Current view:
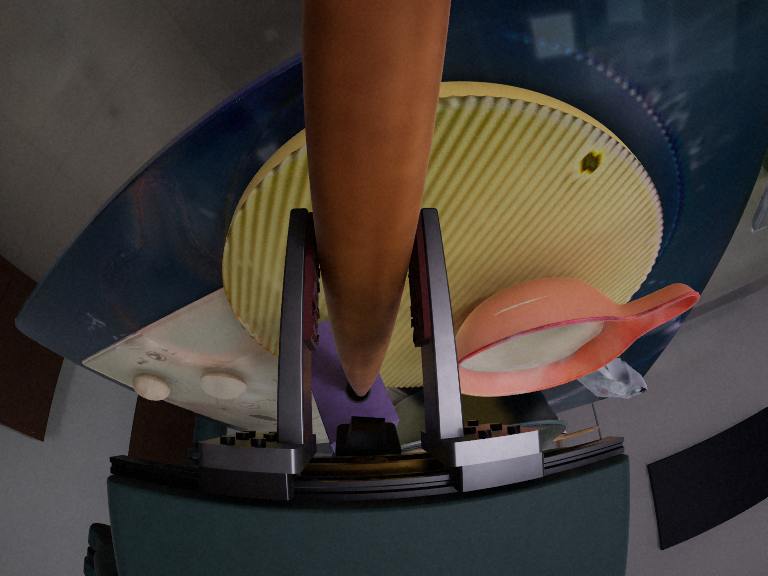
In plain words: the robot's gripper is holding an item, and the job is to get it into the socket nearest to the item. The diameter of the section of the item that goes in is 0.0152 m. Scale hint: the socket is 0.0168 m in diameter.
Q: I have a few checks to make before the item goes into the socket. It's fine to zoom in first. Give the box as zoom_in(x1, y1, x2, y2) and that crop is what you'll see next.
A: zoom_in(310, 330, 410, 430)
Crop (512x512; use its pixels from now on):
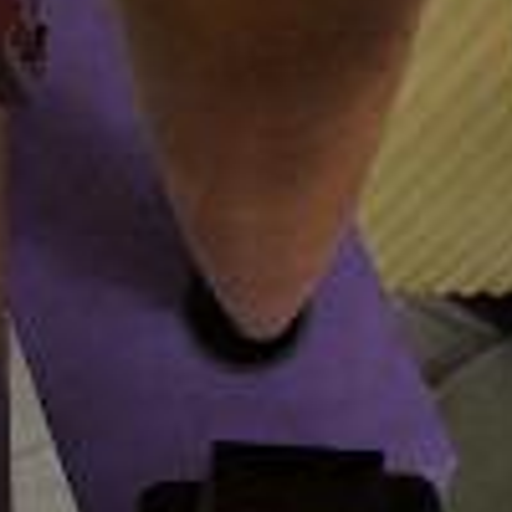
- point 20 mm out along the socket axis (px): (243, 266)
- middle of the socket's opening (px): (245, 311)
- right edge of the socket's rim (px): (301, 310)
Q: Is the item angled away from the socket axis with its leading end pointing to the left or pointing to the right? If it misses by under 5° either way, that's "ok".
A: ok
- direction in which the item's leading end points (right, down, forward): [-0.07, 0.51, 0.85]
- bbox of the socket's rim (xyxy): [189, 259, 301, 364]
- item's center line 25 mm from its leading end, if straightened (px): (260, 258)
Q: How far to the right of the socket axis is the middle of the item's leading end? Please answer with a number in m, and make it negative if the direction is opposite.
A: 0.0023
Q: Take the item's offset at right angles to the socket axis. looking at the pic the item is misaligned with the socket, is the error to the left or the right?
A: to the right
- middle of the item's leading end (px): (261, 315)
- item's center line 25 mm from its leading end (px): (262, 271)
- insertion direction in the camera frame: [-0.06, 0.58, 0.81]
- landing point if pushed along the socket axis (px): (261, 317)
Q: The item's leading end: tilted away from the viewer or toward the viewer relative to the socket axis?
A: away
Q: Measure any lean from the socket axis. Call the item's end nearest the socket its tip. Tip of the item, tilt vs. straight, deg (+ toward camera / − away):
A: -4°
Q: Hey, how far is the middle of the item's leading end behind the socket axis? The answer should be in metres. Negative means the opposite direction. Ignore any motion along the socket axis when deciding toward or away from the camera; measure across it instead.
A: -0.0010
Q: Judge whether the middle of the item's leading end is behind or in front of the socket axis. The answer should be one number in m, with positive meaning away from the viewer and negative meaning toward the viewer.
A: -0.0010
